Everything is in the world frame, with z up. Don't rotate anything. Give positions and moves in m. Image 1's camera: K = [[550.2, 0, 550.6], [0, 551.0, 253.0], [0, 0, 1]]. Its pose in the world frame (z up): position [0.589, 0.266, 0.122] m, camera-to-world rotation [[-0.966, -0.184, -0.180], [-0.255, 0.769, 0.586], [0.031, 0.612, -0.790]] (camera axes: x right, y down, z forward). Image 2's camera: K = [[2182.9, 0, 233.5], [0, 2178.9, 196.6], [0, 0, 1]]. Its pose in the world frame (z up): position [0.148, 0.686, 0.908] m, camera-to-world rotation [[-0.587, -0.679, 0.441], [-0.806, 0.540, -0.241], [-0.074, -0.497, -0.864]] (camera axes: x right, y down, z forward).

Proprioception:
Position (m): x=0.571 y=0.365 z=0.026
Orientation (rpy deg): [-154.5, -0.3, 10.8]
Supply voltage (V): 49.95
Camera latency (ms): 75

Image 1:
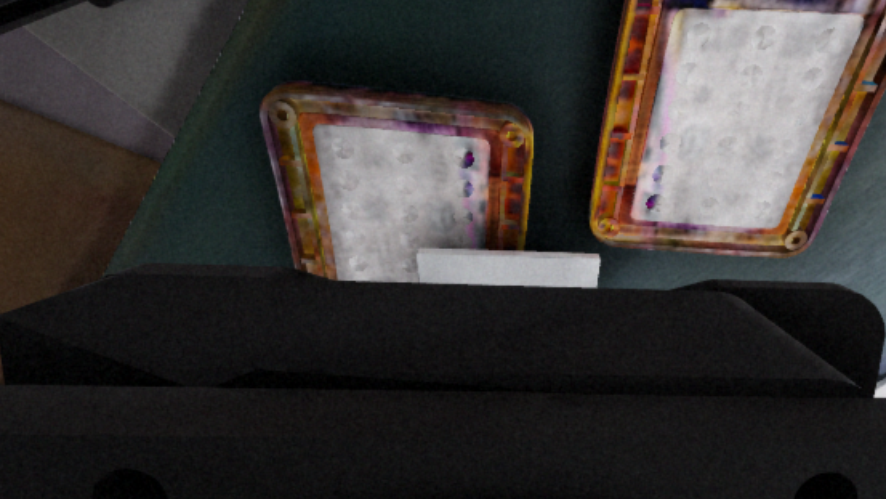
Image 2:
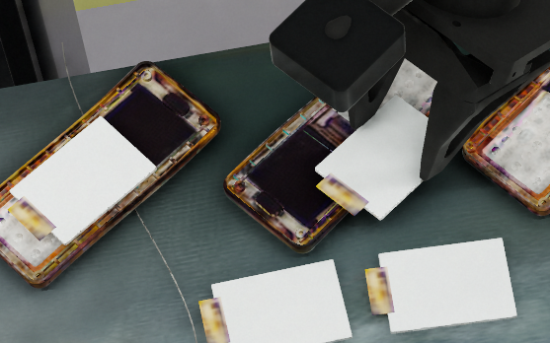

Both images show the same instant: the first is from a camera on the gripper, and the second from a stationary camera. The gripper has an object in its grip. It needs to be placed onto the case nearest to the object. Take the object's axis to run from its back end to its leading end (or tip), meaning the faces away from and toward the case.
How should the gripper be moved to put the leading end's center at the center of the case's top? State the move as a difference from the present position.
x=0.025 y=0.005 z=-0.007
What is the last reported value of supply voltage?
49.95 V
